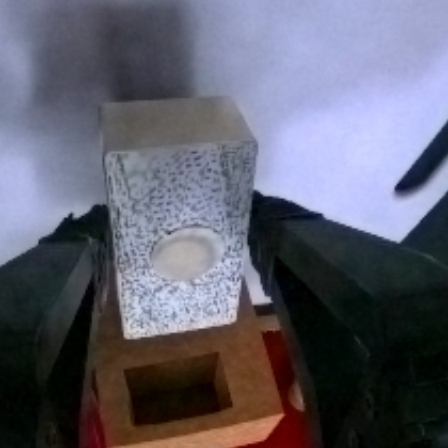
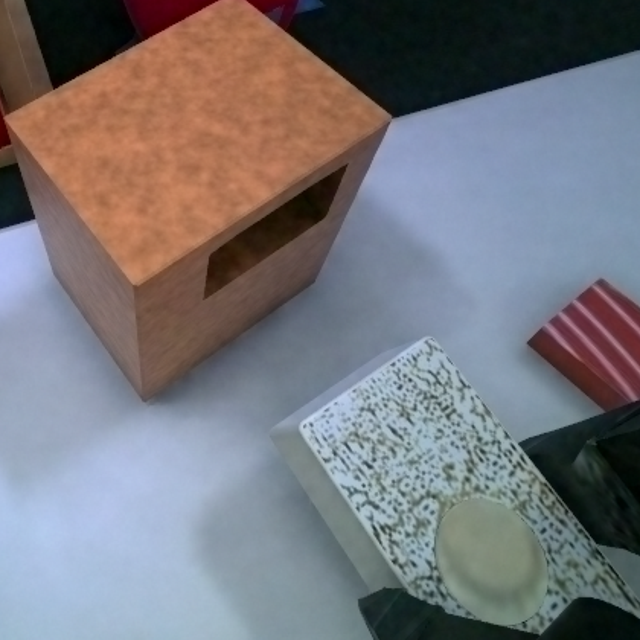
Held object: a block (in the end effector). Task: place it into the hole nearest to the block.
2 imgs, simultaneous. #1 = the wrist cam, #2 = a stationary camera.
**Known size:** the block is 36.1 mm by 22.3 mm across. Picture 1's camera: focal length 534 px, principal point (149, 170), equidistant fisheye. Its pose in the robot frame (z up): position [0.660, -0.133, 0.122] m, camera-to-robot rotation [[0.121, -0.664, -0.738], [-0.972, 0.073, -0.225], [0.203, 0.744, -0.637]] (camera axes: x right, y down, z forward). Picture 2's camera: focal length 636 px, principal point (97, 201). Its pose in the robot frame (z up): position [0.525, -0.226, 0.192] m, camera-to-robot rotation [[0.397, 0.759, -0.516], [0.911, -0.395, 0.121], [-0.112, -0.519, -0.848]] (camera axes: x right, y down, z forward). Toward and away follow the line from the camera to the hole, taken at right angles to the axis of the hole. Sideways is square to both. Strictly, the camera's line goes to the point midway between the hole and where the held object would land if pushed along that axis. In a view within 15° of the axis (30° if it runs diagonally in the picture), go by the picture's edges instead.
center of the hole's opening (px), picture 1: (177, 389)
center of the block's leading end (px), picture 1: (174, 306)
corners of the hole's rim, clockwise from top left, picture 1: (122, 369), (219, 351), (233, 408), (131, 428)
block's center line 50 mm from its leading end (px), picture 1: (174, 190)
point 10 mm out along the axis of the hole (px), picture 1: (177, 381)
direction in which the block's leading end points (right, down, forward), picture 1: [0.03, 0.79, 0.62]
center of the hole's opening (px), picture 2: (273, 233)
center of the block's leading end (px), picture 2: (344, 384)
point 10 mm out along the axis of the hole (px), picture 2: (306, 267)
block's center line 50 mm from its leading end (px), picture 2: (510, 614)
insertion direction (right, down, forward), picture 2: [-0.55, -0.68, 0.49]
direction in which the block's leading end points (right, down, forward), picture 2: [-0.51, -0.80, 0.32]
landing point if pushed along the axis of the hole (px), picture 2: (251, 280)
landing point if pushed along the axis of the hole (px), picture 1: (175, 340)
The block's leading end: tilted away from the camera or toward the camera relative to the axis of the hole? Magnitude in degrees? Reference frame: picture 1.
toward, 12°
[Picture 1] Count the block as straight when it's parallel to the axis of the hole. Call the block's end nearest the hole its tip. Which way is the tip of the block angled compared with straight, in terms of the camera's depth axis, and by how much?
Toward the camera, 12°
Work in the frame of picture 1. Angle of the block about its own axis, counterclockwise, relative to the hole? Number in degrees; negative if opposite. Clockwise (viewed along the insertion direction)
-1
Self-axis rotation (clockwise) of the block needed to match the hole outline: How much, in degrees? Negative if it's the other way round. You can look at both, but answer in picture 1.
-1
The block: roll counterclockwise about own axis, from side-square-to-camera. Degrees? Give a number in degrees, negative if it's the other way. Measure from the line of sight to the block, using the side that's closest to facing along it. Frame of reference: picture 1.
10
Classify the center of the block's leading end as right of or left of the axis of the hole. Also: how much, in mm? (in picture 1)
left, 0.4 mm
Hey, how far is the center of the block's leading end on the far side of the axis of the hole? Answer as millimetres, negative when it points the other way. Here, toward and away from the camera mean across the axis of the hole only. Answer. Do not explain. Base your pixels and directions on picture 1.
19.9
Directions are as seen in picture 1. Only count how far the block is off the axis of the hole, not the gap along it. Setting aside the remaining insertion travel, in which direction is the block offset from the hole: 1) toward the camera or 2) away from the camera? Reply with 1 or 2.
2
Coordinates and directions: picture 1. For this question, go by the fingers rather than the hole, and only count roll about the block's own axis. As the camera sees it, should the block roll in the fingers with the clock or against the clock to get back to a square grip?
with the clock
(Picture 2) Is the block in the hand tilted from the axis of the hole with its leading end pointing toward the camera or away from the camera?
toward
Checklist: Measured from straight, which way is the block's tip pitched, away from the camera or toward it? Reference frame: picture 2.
The tip is pitched 9° toward the camera.
